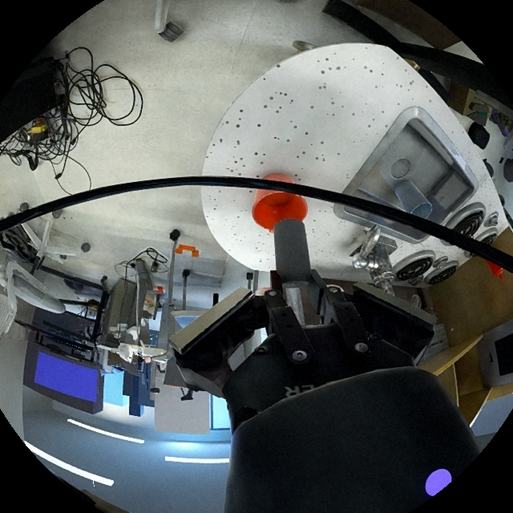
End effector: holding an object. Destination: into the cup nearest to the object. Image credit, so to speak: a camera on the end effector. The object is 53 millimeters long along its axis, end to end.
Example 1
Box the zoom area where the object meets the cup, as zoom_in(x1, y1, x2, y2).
zoom_in(200, 150, 400, 350)
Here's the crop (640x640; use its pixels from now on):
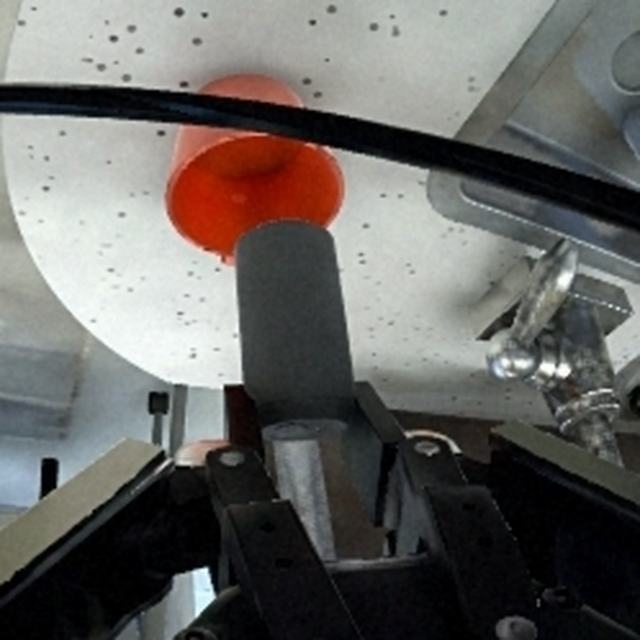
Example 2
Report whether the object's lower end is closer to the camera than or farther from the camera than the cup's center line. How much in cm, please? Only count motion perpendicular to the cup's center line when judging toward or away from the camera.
closer, 1.15 cm
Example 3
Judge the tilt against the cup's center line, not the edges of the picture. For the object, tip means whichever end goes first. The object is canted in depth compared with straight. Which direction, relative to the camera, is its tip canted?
Toward the camera
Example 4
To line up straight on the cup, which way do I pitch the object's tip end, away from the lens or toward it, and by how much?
Away from the lens, 10°
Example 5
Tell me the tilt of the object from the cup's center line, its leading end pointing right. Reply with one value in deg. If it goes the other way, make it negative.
3
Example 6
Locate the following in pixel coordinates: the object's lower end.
(283, 242)
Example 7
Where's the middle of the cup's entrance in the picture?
(256, 201)
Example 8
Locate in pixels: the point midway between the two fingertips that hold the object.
(295, 409)
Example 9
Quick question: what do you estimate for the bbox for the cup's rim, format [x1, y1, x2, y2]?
[171, 136, 339, 255]
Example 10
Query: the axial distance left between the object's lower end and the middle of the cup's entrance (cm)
2.89 cm
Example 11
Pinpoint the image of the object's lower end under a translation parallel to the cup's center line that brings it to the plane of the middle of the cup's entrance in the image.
(270, 172)
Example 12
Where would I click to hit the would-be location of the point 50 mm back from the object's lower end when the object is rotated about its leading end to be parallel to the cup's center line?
(309, 403)
